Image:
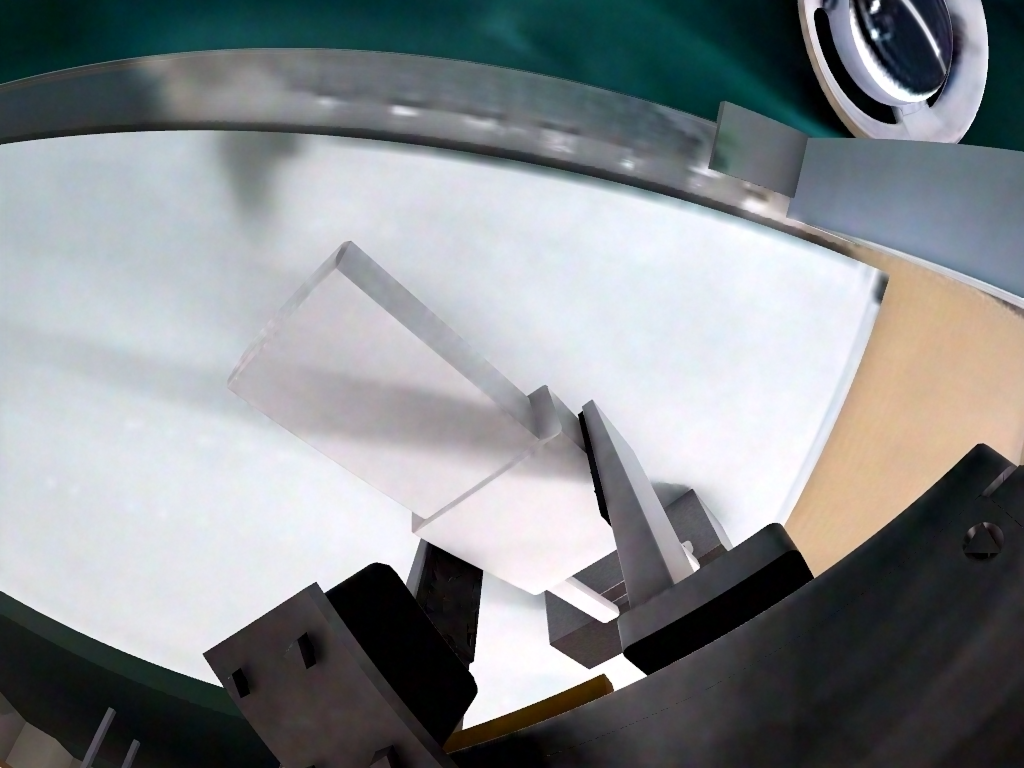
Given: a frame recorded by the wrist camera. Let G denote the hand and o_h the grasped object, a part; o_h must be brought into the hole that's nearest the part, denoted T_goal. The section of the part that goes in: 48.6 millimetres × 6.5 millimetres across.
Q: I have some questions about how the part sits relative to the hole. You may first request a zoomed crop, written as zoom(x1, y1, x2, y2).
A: zoom(300, 288, 780, 768)
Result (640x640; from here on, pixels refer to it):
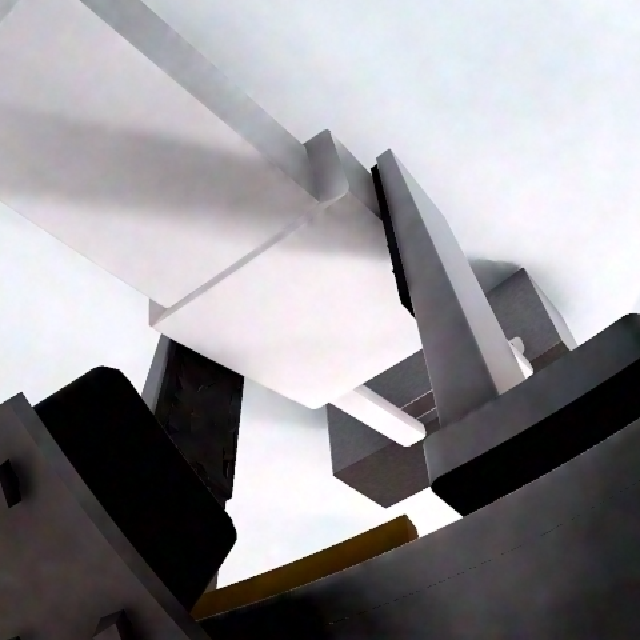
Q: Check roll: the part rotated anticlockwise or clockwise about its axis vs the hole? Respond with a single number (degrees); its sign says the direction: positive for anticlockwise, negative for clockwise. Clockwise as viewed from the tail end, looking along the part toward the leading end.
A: 0
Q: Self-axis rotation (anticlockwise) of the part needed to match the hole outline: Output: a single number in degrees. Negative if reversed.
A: 0
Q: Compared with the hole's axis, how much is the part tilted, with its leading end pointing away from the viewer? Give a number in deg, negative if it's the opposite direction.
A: 10
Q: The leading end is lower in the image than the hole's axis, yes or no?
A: yes
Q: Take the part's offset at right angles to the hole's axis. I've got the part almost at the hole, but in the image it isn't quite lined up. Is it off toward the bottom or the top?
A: bottom
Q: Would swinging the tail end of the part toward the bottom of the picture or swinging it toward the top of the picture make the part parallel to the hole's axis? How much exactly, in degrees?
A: 4 degrees up
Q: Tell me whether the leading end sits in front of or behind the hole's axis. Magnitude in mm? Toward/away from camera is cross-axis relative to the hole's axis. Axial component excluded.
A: 11.7 mm in front
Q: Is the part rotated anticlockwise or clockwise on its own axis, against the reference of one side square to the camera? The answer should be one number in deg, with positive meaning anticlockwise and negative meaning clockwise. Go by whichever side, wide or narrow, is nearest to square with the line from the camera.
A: -28
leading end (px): (465, 405)
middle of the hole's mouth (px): (451, 388)
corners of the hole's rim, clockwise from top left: (388, 415), (511, 340), (518, 356), (392, 432)
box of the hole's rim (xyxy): [388, 340, 518, 432]
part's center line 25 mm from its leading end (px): (427, 379)
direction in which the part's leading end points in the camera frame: [0.63, 0.59, 0.50]
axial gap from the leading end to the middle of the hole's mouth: 1.4 mm
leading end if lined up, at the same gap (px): (449, 386)
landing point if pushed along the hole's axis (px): (468, 407)
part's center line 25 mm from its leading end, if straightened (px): (423, 367)
